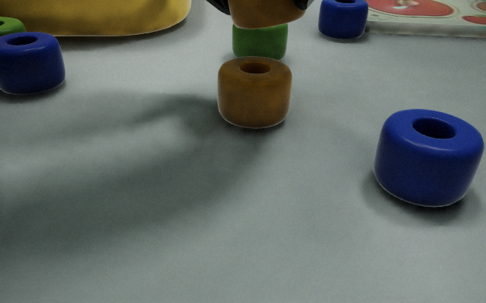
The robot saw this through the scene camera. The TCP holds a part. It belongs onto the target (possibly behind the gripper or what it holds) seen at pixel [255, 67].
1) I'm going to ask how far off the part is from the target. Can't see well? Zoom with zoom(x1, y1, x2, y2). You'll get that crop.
zoom(180, 0, 340, 160)
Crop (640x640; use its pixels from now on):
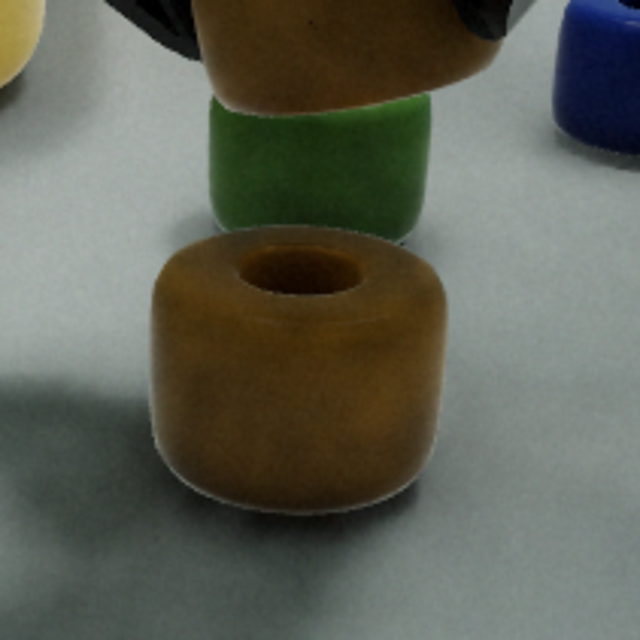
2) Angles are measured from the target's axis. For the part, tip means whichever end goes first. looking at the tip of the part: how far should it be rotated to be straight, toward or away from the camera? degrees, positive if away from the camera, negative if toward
+7°
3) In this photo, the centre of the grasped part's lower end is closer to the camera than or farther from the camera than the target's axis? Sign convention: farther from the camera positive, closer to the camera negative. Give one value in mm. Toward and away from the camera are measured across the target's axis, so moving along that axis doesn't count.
11.3
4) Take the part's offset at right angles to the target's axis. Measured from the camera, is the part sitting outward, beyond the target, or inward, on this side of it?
Outward
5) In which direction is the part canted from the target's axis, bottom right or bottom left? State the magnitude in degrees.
12° right
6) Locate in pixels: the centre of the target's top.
(301, 268)
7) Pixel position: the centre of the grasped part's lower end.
(359, 86)
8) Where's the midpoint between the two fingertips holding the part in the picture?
(365, 40)
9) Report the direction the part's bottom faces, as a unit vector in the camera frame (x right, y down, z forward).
[0.17, 0.89, 0.43]
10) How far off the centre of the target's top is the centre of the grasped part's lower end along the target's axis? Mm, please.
13.6 mm
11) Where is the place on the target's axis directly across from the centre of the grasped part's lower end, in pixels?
(307, 121)
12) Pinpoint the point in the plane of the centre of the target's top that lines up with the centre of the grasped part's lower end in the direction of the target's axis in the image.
(350, 227)
